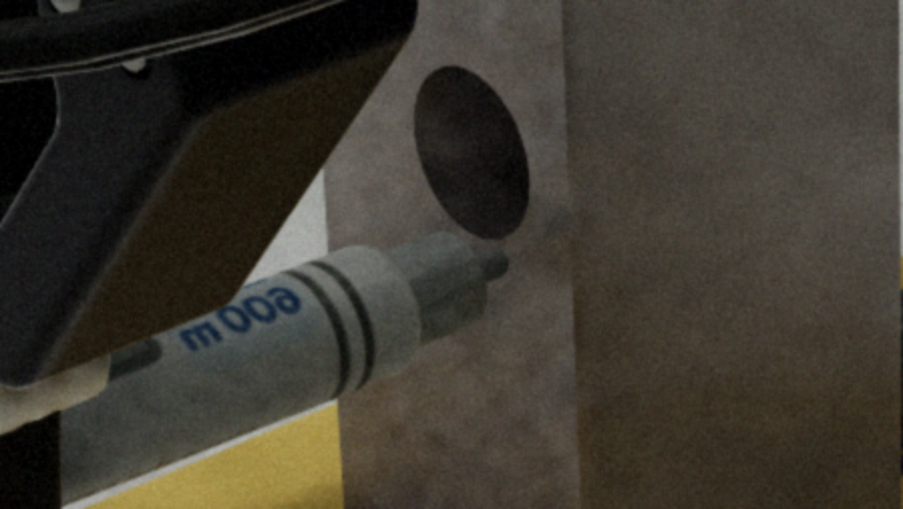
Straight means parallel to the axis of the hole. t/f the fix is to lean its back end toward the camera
false
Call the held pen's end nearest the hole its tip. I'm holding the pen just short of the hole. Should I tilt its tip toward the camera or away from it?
Toward the camera.
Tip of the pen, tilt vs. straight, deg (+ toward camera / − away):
-2°
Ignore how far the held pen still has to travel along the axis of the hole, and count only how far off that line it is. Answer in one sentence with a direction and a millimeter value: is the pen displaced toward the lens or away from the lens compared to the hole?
It is displaced 1.1 mm toward the lens.
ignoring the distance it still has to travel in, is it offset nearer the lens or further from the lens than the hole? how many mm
nearer the lens, 1.1 mm
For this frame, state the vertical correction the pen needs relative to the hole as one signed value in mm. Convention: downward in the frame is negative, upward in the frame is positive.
+13.0 mm
